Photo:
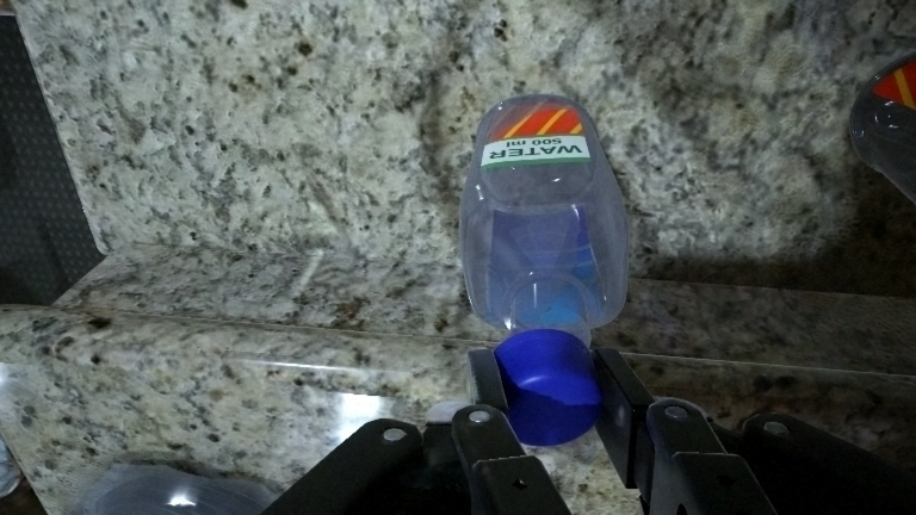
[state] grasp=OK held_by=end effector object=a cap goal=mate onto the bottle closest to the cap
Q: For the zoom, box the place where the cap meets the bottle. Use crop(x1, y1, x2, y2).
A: crop(400, 260, 620, 480)
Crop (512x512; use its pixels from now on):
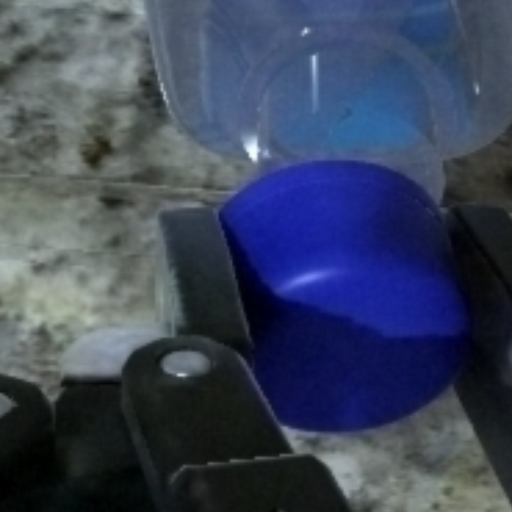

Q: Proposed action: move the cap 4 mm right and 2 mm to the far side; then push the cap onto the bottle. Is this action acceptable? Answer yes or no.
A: No. Tilt the cap's tail end 7 degrees left and 3 degrees to the near side, pivoting on its leading end. Then make that move, and push it straight on.
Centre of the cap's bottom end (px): (323, 248)
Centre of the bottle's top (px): (349, 183)
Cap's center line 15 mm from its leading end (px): (342, 340)
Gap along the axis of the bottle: 15 mm
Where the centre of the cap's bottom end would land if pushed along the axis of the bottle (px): (321, 172)
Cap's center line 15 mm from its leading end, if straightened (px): (326, 336)
